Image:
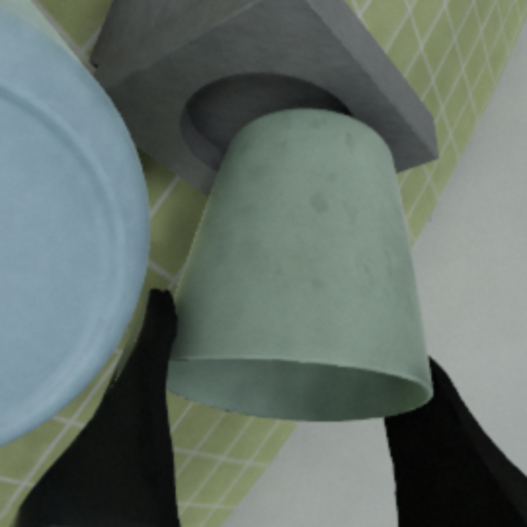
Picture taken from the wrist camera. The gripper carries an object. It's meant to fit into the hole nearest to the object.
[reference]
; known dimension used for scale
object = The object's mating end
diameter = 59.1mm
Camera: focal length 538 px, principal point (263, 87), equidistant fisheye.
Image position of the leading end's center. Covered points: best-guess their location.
(309, 158)
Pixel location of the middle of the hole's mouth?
(268, 136)
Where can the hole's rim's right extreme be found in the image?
(357, 144)
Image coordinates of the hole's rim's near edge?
(270, 73)
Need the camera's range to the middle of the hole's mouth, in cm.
18.5 cm
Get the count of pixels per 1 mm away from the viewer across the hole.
1.8
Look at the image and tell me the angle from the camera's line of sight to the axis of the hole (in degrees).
52 deg
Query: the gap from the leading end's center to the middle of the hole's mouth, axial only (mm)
3.6 mm
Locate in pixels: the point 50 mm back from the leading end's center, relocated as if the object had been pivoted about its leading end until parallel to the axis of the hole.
(300, 292)
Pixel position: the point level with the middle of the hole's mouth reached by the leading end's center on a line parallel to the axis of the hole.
(309, 150)
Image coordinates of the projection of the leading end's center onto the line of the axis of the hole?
(267, 145)
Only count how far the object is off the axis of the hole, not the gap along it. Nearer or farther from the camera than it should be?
farther
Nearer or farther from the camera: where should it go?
nearer
